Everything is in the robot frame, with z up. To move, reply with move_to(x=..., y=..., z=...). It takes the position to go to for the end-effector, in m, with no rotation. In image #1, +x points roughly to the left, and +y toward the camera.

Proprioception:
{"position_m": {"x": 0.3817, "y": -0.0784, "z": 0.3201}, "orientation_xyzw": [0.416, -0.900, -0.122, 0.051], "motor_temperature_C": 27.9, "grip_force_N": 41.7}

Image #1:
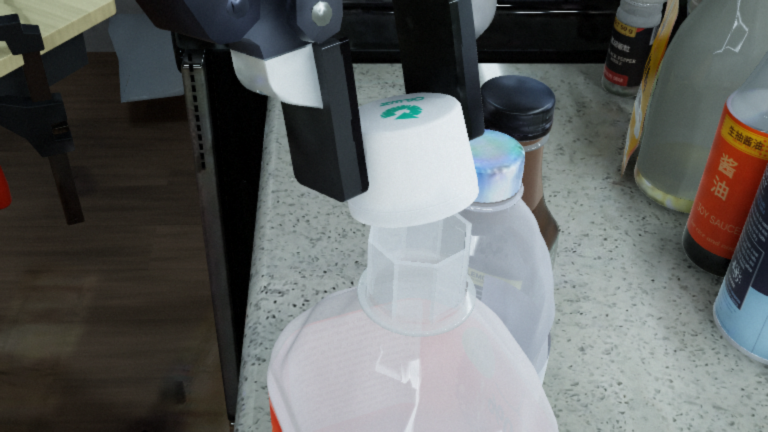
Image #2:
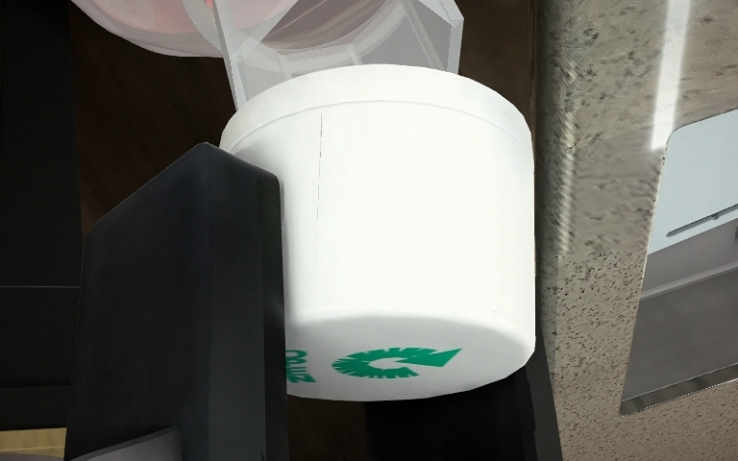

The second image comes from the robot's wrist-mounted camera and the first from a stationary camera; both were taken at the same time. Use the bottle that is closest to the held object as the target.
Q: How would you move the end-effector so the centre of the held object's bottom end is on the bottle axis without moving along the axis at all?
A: move_to(x=0.3794, y=-0.0785, z=0.3201)
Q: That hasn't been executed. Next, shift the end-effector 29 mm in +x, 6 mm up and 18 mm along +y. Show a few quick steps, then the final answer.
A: Now at {"x": 0.3817, "y": -0.0784, "z": 0.3201}
Move by {"x": 0.0290, "y": 0.0180, "z": 0.0060}
x: 0.3817 + 0.0290 = 0.4107
y: -0.0784 + 0.0180 = -0.0604
z: 0.3201 + 0.0060 = 0.3261
Answer: move_to(x=0.4107, y=-0.0604, z=0.3261)
